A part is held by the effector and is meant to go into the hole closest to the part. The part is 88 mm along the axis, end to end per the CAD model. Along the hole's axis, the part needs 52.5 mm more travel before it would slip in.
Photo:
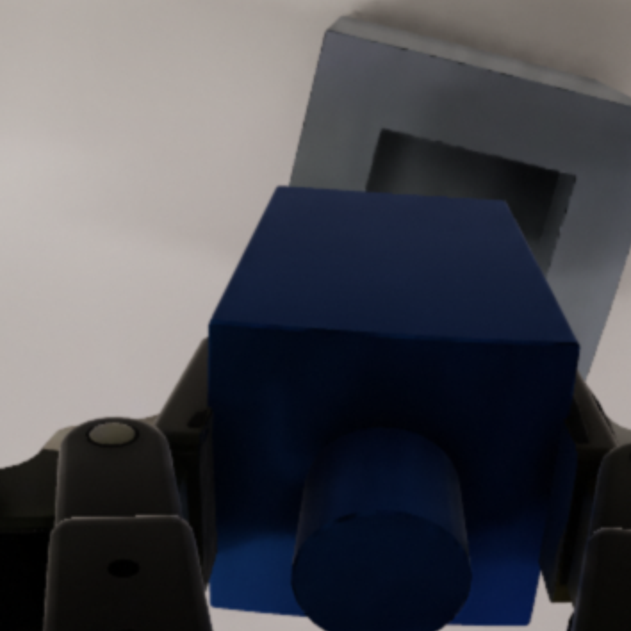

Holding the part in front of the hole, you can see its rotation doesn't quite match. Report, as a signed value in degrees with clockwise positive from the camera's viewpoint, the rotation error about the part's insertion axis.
-10 degrees

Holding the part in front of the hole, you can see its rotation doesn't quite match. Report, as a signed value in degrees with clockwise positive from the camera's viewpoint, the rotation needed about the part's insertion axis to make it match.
+10 degrees

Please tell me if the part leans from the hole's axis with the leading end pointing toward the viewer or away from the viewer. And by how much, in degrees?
0°

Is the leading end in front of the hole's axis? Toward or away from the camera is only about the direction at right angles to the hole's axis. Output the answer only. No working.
Yes

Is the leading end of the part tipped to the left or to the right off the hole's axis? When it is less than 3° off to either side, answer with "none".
none

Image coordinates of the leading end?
(383, 301)

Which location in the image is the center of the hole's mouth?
(453, 247)

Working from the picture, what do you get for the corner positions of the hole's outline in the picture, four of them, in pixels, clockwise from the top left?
(380, 127), (576, 175), (520, 357), (333, 315)

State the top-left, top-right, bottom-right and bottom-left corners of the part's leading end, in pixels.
(276, 184), (506, 200), (483, 406), (268, 393)

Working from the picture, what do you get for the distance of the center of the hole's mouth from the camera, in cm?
23.2 cm

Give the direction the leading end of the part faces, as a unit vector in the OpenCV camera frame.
[0.03, -0.16, 0.99]

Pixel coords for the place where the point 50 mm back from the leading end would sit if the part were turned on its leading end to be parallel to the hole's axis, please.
(383, 420)

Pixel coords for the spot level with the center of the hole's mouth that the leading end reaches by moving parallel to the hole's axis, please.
(383, 228)
